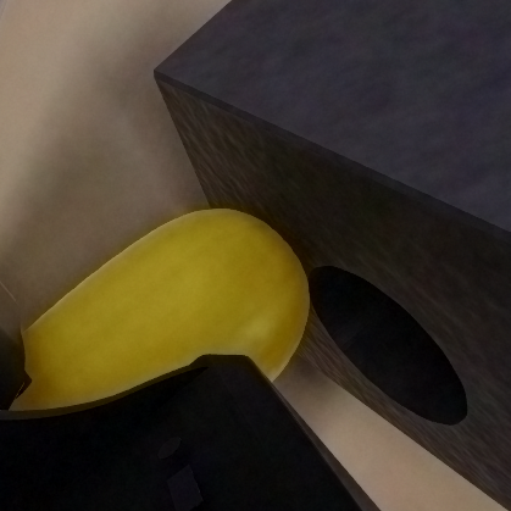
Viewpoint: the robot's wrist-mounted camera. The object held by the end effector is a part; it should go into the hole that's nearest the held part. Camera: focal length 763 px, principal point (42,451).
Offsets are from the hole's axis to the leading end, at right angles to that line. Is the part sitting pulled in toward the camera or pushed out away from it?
Pulled in toward the camera, 1.2 mm.
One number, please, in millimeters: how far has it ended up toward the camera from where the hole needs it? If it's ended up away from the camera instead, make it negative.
+1.2 mm
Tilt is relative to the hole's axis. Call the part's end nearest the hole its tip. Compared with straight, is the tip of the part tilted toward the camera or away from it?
The tip is tilted 4° toward the camera.
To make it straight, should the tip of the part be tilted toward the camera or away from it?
The tip should be tilted 4° away from the camera.
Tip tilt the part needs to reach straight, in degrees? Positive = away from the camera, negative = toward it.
+4°
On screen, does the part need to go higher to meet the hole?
No
